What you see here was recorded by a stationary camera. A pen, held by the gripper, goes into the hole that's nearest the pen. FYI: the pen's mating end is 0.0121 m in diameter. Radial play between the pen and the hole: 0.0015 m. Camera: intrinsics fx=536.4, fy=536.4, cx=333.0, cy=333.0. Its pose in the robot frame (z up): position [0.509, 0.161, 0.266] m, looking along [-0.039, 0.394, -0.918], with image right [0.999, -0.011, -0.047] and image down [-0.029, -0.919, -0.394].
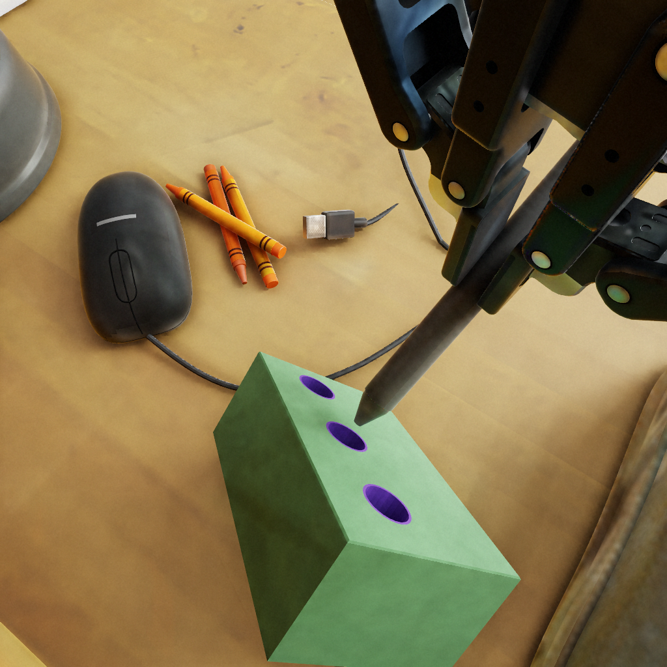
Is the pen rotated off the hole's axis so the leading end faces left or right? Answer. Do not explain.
Left

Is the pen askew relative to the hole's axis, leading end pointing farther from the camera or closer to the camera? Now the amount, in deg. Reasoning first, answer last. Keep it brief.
If it were straight, the pen would be seen about 71° from end-on
It's seen about 69° from end-on
Its back end leans 71 - 69 = 2° closer to the camera, so its leading end points farther from the camera
Answer: 2° farther

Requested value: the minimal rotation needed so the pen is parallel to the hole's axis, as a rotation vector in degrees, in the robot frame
[-3, -3, 7]

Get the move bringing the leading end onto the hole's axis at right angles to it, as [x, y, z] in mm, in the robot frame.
[-0.6, 0.1, 0.4]

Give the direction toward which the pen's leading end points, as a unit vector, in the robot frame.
[-0.64, -0.58, -0.50]

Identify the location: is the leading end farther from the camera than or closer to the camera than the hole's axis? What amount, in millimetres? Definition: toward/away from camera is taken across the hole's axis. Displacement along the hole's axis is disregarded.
0.4 mm farther

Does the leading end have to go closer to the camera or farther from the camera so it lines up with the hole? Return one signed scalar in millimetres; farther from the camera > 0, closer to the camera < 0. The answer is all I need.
-0.4
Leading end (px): (356, 424)
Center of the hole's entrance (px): (346, 436)
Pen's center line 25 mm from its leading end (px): (402, 371)
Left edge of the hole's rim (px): (328, 424)
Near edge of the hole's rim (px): (342, 443)
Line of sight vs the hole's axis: 69°
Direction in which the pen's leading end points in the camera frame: [-0.61, 0.75, 0.26]
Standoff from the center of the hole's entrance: 5.6 mm
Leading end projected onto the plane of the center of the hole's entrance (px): (348, 436)
